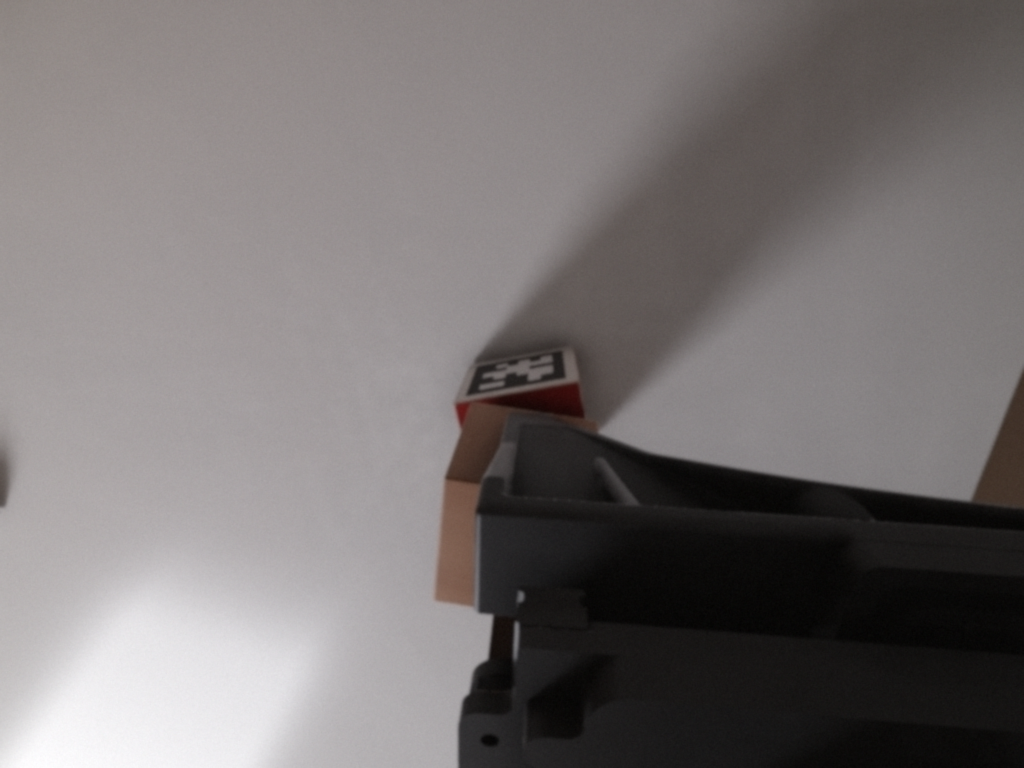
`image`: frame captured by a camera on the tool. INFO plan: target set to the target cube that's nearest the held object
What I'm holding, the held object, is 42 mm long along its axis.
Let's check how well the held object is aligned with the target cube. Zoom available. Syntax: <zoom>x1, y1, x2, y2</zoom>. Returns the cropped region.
<zoom>410, 320, 680, 590</zoom>
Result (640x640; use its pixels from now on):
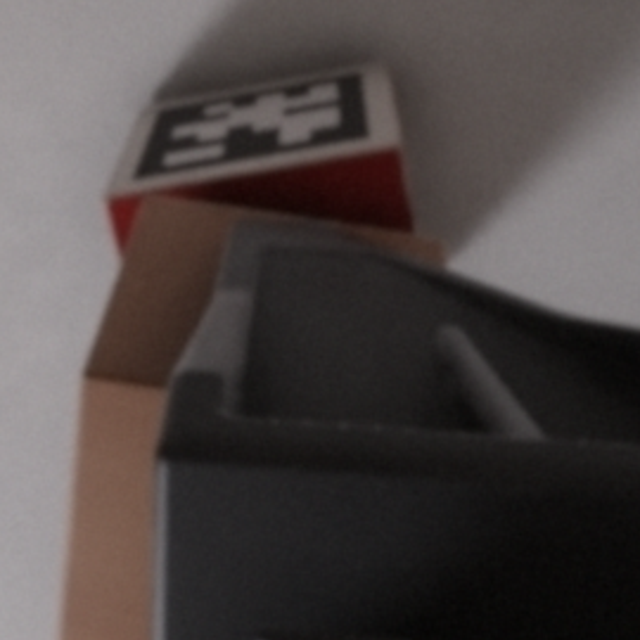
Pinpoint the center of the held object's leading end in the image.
(276, 342)
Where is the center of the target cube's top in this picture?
(279, 308)
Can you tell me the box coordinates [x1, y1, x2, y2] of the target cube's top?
[97, 141, 453, 460]
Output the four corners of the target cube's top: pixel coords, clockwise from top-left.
(97, 197), (404, 141), (453, 416), (166, 460)
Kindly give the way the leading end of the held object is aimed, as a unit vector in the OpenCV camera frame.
[0.08, -0.39, 0.92]
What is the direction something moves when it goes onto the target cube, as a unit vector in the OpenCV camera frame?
[0.05, -0.32, 0.94]
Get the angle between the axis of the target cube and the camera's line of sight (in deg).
26 deg
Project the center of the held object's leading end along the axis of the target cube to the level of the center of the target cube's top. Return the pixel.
(276, 333)
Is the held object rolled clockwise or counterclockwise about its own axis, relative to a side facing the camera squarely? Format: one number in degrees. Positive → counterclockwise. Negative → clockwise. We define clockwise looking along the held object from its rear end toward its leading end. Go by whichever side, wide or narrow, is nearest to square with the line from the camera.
-3
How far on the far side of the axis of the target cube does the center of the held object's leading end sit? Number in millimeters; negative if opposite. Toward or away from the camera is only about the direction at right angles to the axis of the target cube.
4
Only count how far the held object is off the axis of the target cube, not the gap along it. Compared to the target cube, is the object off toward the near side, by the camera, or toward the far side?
Toward the far side, 4 mm.
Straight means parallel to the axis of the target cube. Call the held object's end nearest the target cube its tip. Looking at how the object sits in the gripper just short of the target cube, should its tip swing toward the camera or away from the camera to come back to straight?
Its tip should swing 4° away from the camera.
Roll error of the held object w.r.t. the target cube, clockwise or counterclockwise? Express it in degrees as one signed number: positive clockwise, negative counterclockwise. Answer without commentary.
20
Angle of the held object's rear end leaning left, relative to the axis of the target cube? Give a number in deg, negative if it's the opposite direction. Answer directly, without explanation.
2
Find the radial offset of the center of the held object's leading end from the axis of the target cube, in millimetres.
4 mm
